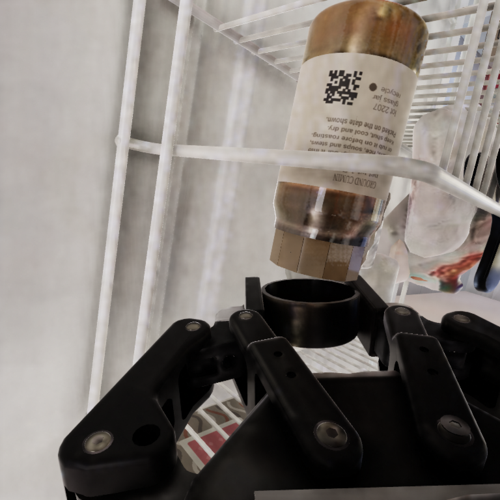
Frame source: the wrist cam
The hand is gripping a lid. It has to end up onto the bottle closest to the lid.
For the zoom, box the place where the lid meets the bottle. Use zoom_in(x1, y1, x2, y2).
zoom_in(210, 190, 400, 380)
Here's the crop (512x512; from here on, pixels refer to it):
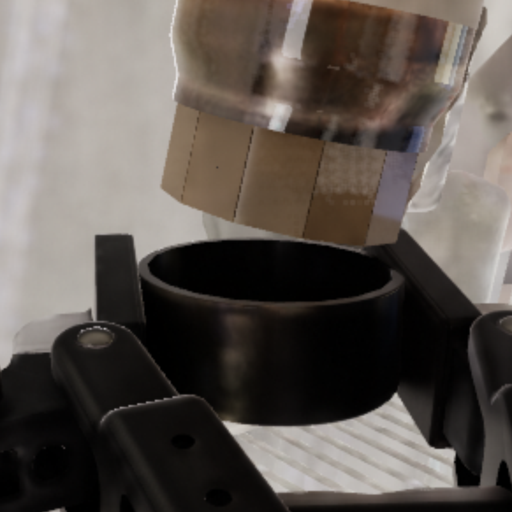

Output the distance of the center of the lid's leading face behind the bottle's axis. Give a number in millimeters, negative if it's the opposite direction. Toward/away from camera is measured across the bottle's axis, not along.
+3

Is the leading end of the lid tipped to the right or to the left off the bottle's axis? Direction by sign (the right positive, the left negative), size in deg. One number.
-11
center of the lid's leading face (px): [267, 266]
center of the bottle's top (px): [277, 210]
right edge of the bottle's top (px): [398, 237]
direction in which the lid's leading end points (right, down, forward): [-0.01, -0.99, -0.15]

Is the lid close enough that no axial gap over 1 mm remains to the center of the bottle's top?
no
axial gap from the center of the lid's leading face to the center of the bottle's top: 10 mm
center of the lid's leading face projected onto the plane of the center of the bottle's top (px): [280, 208]
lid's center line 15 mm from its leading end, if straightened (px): [249, 350]
